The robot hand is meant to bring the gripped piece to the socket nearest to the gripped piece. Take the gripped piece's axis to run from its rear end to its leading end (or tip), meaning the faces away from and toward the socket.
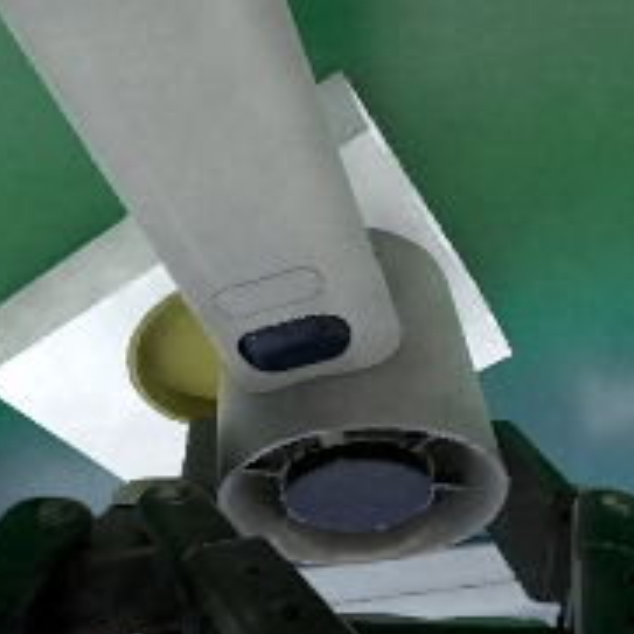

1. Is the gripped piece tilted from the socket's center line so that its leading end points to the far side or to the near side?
near side
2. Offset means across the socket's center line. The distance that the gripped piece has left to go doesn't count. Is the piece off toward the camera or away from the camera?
toward the camera
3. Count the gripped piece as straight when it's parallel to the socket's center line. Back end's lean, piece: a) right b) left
b
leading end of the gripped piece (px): (333, 308)
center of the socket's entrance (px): (239, 358)
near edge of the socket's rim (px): (216, 283)
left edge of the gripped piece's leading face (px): (224, 323)
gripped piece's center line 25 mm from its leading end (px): (343, 389)
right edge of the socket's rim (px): (341, 335)
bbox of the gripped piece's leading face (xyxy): [222, 223, 448, 376]
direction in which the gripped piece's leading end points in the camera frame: [0.02, -0.76, 0.65]
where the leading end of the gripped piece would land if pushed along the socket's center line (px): (326, 284)
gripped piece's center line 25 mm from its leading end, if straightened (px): (356, 382)
